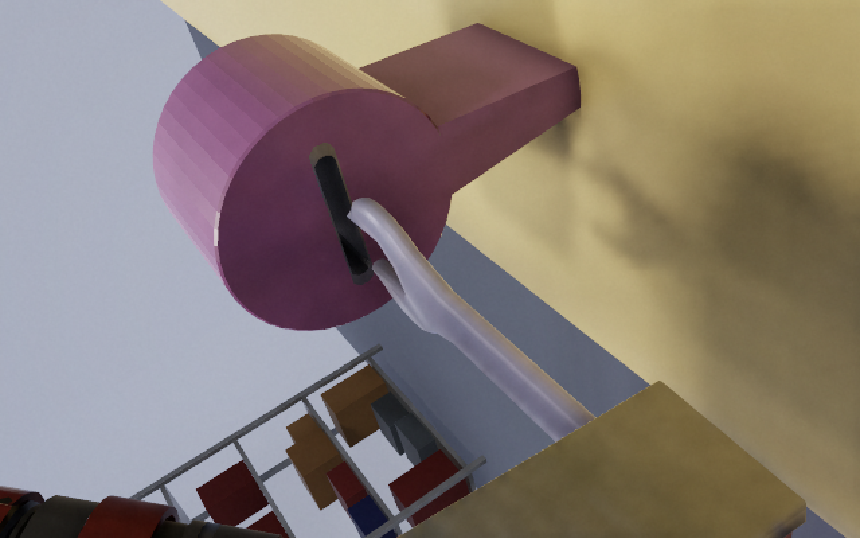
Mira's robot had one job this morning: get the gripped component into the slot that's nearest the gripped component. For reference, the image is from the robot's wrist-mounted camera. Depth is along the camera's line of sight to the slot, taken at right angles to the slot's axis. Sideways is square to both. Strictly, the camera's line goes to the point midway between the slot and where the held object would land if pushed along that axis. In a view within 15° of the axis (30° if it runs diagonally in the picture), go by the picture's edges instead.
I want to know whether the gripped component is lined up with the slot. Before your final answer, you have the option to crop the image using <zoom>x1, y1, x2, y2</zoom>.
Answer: <zoom>230, 98, 670, 538</zoom>
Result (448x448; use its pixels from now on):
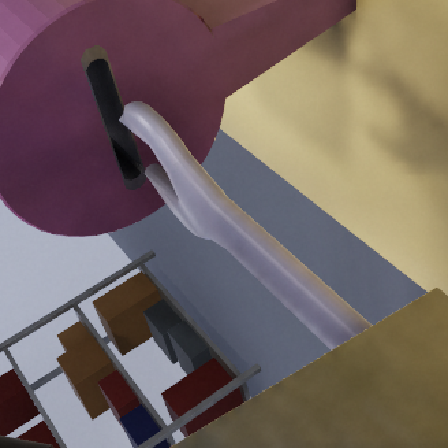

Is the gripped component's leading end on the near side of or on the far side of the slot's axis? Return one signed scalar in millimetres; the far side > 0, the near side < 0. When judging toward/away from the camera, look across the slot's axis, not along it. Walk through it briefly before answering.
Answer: Leading end at [136, 139], slot at [116, 122]
Gap along the axis ≈ 3.7 mm
Pushed straight in, it lands at [128, 132]
Its miss has a component of 15.7 px to the far side
Scale that way ≈ 3.59 px/mm
Offset = 15.7 / 3.59 = 4.4 mm
Final answer: 4.4

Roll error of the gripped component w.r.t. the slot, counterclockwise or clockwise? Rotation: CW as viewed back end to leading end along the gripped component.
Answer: counterclockwise

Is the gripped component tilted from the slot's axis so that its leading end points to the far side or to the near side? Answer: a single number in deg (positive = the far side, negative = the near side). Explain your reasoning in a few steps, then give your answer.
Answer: If it were straight, the gripped component would be seen about 41° from end-on
It's seen about 36° from end-on
Its back end leans 41 - 36 = 5° to the near side, so its leading end points to the far side
Final answer: 5
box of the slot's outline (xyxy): [87, 58, 141, 179]
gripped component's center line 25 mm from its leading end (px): [192, 191]
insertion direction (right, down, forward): [-0.54, -0.47, 0.70]
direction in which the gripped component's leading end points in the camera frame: [-0.49, -0.43, 0.76]
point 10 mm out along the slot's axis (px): [138, 143]
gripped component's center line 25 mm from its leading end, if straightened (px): [198, 196]
